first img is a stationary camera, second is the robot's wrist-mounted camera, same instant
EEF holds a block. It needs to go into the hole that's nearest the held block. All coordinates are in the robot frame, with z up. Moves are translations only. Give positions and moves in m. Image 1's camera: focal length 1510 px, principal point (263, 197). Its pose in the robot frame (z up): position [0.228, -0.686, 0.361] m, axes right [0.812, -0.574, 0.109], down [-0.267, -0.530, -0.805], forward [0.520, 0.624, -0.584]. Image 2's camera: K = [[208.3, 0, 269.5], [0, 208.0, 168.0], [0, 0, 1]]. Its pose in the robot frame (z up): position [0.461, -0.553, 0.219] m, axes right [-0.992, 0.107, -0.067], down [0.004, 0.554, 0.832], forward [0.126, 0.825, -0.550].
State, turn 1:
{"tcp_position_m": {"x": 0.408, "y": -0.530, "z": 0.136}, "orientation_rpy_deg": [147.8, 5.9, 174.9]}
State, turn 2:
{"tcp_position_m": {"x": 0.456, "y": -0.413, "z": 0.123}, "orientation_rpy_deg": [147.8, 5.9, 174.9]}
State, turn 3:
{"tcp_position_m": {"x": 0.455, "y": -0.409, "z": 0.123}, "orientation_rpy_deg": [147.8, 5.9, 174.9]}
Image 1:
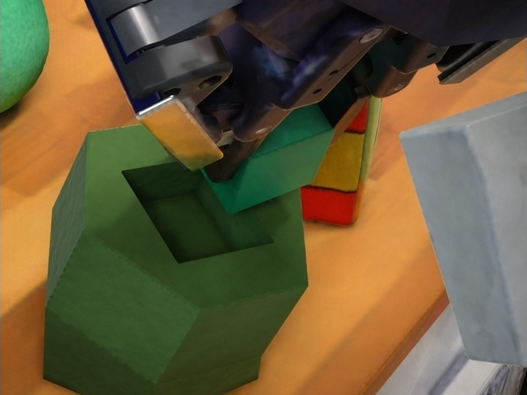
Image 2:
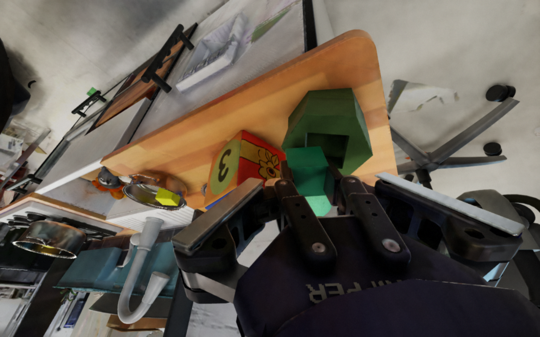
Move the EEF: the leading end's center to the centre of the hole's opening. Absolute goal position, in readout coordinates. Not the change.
{"x": 0.436, "y": -0.413, "z": 0.115}
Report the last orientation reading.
[147.8, 5.9, 174.9]
